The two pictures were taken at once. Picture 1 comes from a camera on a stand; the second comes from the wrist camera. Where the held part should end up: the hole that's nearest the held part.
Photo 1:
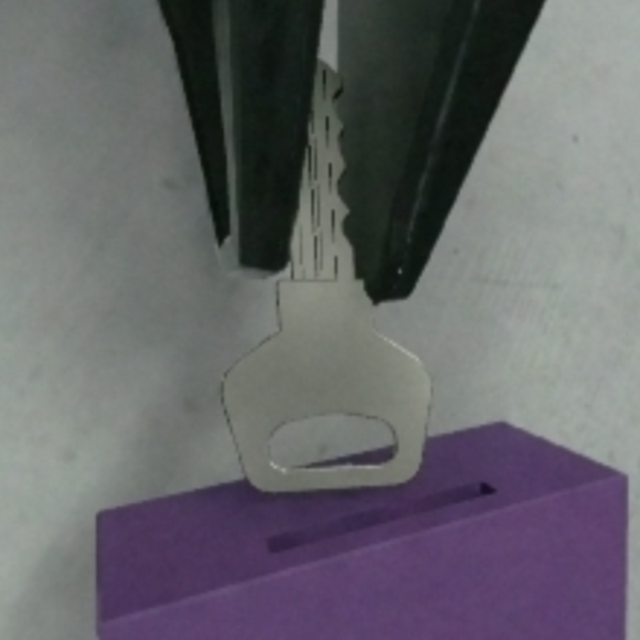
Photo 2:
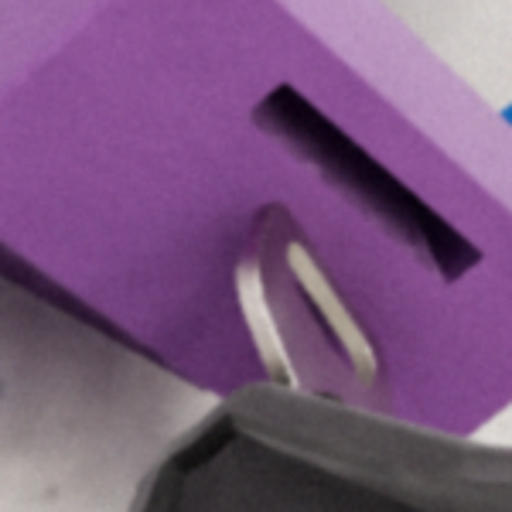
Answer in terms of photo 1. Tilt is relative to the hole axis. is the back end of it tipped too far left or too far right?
right
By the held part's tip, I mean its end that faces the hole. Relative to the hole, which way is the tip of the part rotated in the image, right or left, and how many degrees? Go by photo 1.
Left, 5 degrees
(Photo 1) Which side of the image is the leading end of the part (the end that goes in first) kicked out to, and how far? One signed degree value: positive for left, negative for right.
5°
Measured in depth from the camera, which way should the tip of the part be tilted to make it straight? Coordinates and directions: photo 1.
Away from the camera
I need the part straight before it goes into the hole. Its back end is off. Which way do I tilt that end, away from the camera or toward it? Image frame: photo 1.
Toward the camera.
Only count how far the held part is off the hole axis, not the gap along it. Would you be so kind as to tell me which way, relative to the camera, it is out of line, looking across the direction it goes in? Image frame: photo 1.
Away from the camera
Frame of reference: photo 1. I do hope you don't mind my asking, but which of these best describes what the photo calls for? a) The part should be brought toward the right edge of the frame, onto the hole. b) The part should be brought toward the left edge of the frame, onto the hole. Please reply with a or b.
a
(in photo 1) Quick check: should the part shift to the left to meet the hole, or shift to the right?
It should shift to the right.
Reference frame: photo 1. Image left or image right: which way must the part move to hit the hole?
Image right
